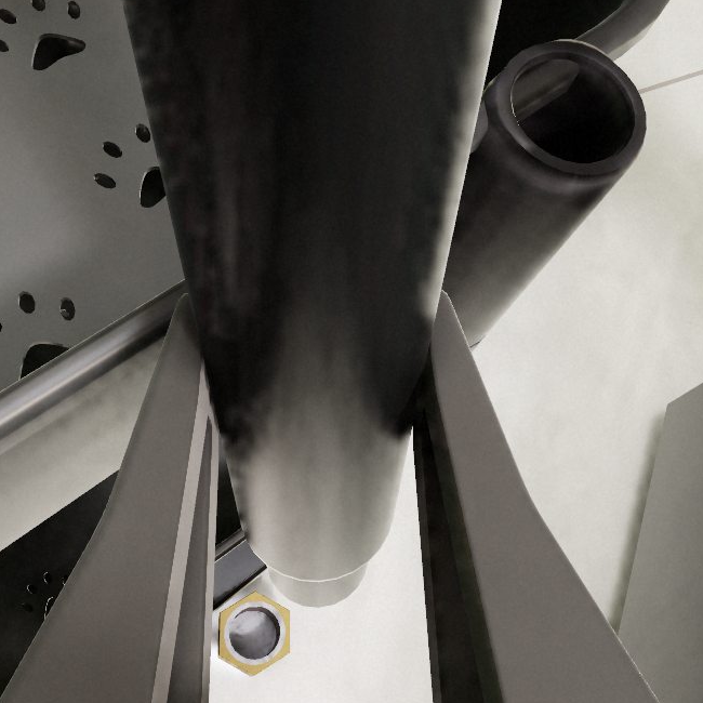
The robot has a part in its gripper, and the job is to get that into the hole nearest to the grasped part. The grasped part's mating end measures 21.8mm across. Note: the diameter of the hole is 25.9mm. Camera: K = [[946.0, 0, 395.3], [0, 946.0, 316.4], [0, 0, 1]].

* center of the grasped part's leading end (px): [317, 557]
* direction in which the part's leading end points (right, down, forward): [-0.07, 0.50, 0.86]
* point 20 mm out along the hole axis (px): [256, 630]
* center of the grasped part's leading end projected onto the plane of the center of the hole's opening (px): [251, 632]
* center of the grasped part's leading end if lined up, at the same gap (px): [326, 558]
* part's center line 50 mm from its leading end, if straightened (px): [350, 519]

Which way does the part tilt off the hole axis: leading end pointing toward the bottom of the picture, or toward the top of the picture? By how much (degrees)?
down, 9°

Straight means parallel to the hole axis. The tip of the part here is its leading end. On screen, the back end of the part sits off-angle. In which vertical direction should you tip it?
Down

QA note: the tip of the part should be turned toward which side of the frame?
Left
